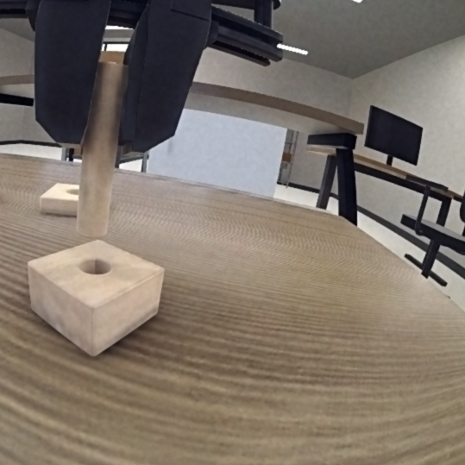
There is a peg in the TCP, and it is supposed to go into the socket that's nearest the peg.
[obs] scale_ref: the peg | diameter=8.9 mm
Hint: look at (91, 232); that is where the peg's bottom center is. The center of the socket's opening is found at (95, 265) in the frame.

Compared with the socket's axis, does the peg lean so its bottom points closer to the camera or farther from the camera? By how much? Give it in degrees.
farther, 5°
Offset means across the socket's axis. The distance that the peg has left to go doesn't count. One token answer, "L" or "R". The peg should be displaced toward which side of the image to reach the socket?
R
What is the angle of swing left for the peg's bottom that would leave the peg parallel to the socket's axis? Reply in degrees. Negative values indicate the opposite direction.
-1
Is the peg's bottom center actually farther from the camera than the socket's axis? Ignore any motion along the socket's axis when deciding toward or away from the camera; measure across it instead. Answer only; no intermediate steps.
yes
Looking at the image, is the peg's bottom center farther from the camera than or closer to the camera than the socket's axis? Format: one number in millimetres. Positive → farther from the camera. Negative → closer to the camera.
3.1
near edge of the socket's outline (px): (94, 273)
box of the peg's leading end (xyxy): [76, 225, 106, 239]
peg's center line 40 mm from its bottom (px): (109, 89)
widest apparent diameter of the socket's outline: 33 px
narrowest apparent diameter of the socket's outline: 16 px
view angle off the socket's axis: 62°
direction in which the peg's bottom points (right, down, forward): [-0.18, 0.91, 0.37]
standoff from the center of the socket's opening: 9.1 mm
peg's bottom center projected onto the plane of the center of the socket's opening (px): (90, 260)
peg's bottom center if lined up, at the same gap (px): (96, 236)
